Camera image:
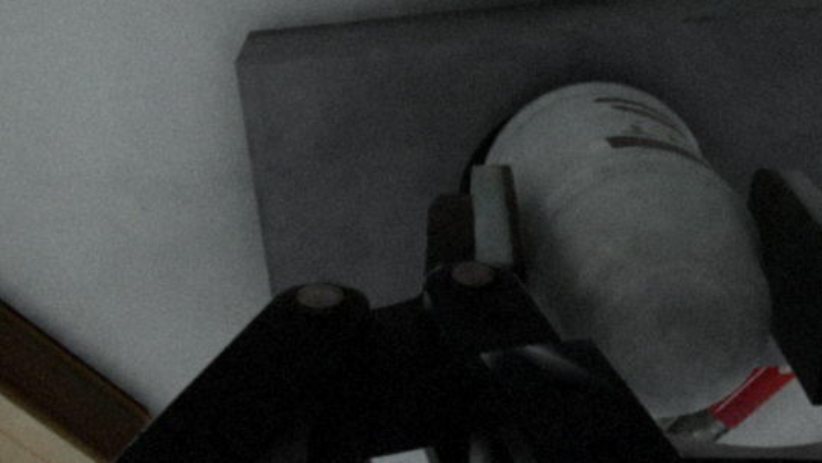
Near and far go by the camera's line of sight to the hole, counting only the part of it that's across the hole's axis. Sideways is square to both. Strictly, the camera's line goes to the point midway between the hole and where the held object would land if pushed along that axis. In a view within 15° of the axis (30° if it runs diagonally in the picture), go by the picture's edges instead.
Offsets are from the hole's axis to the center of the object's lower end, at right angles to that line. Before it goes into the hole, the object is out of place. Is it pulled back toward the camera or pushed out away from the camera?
Pulled back

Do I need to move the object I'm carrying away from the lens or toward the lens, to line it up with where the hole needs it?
I need to move it away from the lens.

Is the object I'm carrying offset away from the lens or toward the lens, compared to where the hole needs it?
It's offset toward the lens.

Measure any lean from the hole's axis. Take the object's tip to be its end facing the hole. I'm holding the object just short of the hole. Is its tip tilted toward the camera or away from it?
Away from the camera.

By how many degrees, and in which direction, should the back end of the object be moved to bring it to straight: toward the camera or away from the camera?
6.8°, away from the camera

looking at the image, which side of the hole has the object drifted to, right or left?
right

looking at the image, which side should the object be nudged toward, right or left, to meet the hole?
left

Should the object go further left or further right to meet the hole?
left
